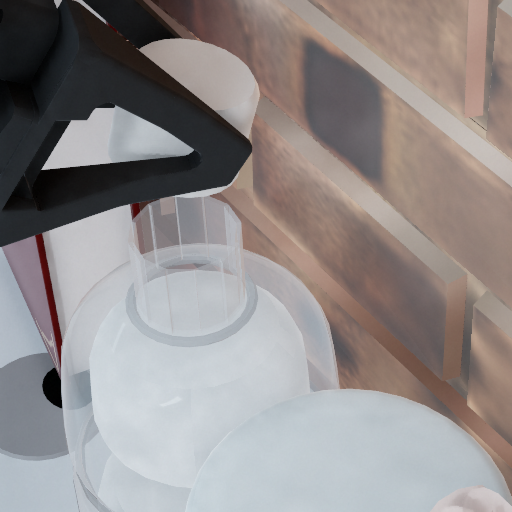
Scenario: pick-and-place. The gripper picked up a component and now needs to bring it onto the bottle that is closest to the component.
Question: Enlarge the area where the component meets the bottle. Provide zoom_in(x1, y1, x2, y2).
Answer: zoom_in(60, 60, 360, 360)
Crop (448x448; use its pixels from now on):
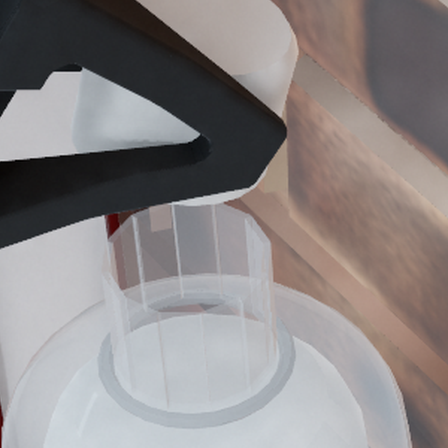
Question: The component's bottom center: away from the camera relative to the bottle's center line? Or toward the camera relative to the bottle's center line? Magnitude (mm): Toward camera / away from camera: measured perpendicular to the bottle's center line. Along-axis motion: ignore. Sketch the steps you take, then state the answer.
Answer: Bottom at (170, 143), bottle at (185, 257)
Gap along the axis ≈ 14.7 mm
Pushed straight on, it lands at (176, 199)
Its miss has a component of 58.2 px away from the camera
Scale that way ≈ 3.64 px/mm
Offset = 58.2 / 3.64 = 16.0 mm
So: away, 16.0 mm
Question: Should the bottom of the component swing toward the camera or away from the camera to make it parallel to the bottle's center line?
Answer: away
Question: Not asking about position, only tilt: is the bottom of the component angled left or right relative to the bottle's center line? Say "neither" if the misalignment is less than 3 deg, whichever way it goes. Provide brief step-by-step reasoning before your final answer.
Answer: Bottom at (170, 143)
20 mm back along its center line: (188, 59)
If it were straight, that would be at (161, 62)
The difference has a component of 26.9 px right
At about 5.45 px/mm, that's 26.9 / 5.45 = 4.9 mm
Its tail end leans asin(4.9 / 20) = 14° that way, so its bottom points left
So: left
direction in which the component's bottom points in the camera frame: [-0.20, 0.73, 0.65]
